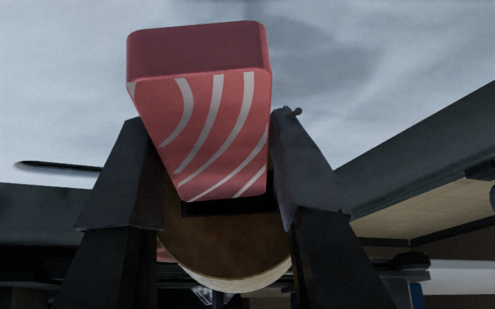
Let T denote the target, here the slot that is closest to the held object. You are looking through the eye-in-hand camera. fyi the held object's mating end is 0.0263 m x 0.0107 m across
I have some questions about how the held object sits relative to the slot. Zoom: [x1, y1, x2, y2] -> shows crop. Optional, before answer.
[100, 0, 340, 240]
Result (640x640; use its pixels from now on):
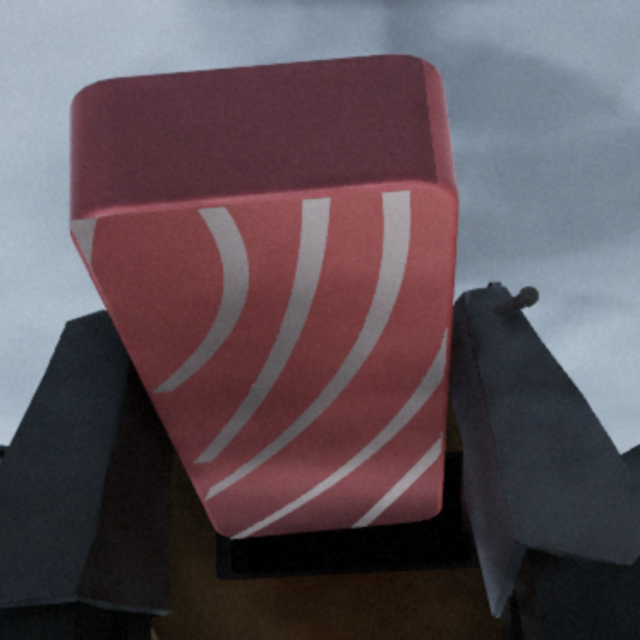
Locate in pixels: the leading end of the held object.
[327, 488]
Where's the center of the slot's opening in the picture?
[349, 514]
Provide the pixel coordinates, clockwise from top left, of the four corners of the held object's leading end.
[221, 456], [426, 437], [435, 521], [225, 541]
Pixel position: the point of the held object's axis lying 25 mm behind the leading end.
[311, 410]
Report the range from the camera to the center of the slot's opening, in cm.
15.9 cm
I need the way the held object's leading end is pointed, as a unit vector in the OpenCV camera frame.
[0.02, 0.37, 0.93]
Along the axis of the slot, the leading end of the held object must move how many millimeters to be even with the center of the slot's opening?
3 mm
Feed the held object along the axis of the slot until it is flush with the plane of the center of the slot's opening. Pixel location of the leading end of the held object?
[329, 496]
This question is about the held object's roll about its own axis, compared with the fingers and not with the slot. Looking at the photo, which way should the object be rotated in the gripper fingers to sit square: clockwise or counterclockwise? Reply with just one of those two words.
clockwise
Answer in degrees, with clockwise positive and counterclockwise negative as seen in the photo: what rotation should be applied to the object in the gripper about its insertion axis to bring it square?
+2°
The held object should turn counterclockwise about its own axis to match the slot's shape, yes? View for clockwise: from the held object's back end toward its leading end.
no
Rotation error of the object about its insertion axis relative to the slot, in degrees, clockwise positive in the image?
-3
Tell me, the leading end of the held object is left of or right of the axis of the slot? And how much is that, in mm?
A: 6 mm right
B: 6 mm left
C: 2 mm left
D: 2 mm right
C
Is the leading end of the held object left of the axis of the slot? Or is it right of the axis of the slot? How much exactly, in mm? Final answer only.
2 mm left
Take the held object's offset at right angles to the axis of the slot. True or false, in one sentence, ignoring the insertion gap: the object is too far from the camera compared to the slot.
True, it is too far from the camera.
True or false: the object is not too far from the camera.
False
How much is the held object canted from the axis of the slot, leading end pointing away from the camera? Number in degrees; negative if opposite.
-1
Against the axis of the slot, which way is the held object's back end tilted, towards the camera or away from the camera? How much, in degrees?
1° away
